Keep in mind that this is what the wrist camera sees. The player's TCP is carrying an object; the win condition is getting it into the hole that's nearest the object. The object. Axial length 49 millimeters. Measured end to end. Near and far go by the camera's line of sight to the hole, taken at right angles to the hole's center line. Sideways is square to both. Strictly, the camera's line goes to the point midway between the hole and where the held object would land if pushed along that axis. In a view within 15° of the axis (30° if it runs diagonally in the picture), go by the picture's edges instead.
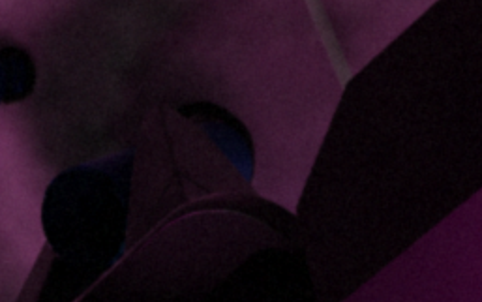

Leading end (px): (217, 161)
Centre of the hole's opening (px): (205, 157)
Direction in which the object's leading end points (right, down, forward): [0.43, 0.04, 0.90]
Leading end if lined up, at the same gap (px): (201, 159)
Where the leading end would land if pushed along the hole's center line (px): (221, 159)
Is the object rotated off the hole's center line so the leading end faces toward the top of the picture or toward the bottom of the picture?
Down
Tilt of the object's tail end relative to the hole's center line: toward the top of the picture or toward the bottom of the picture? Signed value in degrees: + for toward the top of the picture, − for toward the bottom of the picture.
2
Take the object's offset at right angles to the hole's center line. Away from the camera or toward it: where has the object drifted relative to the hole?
Toward it
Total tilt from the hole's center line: 2 degrees
